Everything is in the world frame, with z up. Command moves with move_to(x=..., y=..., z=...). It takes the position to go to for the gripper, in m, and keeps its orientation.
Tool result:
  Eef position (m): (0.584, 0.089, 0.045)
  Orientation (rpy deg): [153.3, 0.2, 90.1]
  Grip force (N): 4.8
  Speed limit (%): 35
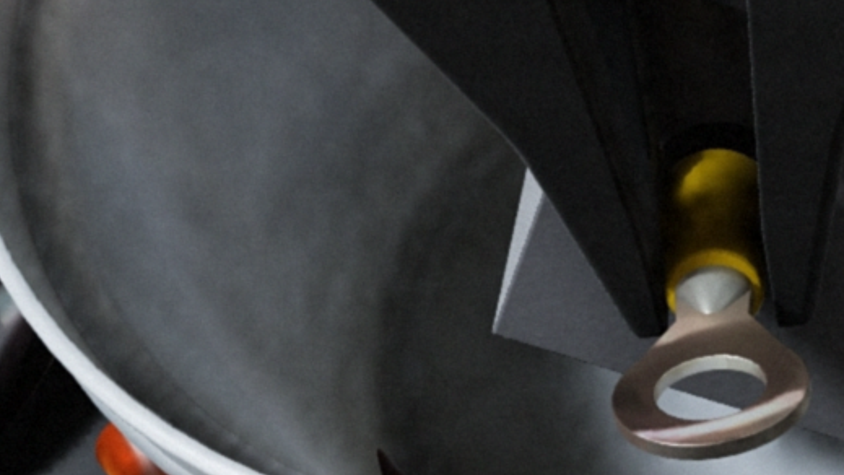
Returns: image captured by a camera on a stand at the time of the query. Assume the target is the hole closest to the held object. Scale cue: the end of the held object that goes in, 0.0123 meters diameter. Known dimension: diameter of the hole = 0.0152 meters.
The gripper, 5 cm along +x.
move_to(x=0.634, y=0.089, z=0.045)
